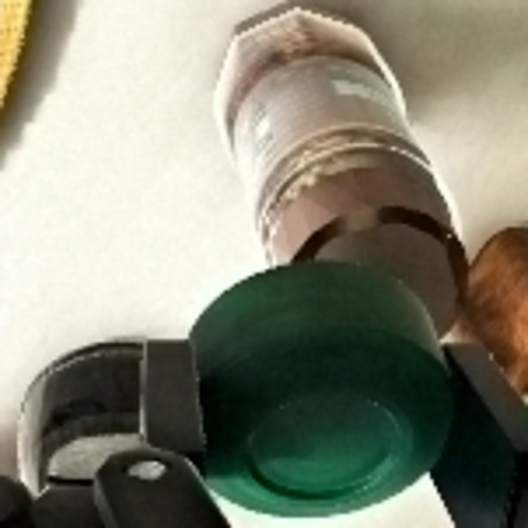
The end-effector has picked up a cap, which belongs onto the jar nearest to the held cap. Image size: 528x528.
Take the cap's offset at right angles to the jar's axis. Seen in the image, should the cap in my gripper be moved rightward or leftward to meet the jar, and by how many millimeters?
Rightward, 14.1 mm
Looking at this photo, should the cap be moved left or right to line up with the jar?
It should be moved right.
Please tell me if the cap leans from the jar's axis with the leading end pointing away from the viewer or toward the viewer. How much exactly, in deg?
toward, 8°
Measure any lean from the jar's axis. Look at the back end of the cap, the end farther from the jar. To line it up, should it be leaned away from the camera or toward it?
Toward it
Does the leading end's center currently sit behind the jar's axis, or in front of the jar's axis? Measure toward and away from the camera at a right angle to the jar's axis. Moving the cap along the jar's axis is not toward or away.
in front
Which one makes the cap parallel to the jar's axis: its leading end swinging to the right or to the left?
left
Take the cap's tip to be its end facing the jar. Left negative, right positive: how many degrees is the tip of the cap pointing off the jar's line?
4°
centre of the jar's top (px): [377, 294]
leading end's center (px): [309, 359]
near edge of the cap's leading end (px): [275, 264]
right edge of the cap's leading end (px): [433, 326]
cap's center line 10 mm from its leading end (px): [317, 404]
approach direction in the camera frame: [-0.03, -0.53, 0.85]
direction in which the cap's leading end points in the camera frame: [-0.02, -0.65, 0.76]
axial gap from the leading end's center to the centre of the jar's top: 26.2 mm
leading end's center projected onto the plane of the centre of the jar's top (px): [288, 274]
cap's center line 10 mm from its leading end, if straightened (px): [319, 397]
